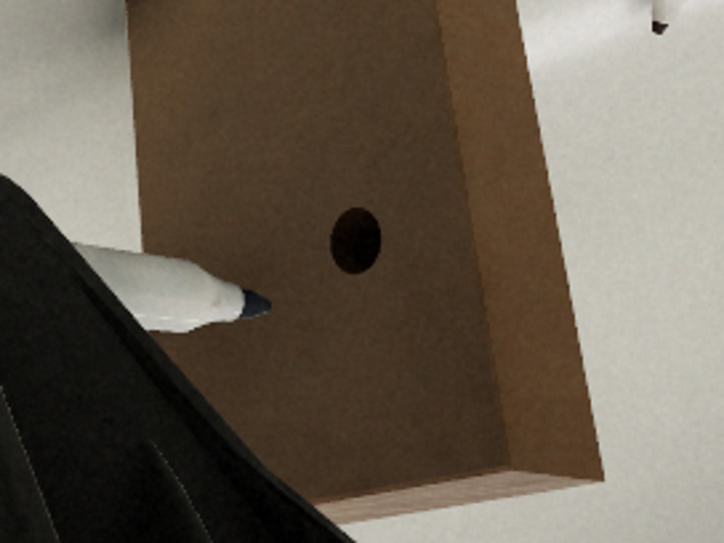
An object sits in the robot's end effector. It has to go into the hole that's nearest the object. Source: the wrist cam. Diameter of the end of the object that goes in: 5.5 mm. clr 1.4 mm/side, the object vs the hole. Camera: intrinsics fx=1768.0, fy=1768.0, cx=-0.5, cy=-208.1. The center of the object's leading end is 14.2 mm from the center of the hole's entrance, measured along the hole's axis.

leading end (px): [269, 306]
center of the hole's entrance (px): [355, 240]
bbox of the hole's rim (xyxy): [330, 207, 381, 274]
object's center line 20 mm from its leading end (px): [152, 292]
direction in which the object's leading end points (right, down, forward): [0.76, 0.26, 0.60]
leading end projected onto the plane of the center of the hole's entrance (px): [348, 320]
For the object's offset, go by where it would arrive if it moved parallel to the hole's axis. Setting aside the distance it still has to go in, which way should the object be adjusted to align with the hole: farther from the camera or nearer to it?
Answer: Farther
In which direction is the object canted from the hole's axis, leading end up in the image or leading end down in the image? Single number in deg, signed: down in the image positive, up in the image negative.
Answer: -2
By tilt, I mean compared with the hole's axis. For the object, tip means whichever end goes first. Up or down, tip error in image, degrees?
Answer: Up 2°
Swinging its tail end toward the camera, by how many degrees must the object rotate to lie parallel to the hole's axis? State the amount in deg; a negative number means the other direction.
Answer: -3
